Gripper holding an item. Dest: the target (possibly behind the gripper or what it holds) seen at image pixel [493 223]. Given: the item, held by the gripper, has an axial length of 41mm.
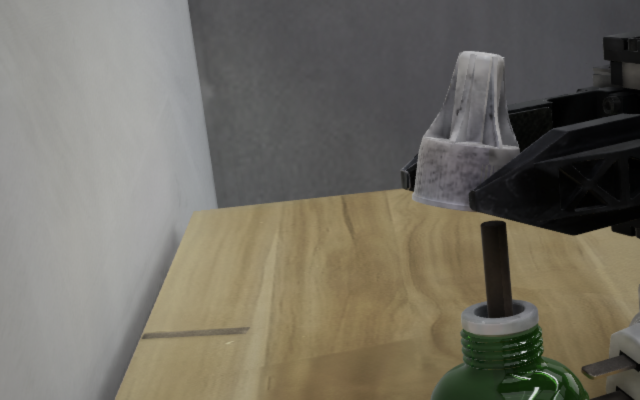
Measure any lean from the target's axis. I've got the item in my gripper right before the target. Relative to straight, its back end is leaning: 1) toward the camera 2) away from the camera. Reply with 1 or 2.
2
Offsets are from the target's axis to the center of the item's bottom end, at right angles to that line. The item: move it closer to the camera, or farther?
Farther
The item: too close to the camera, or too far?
Too close
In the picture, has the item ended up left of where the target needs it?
Yes
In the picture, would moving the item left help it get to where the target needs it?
No
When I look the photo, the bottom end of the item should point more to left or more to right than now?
right
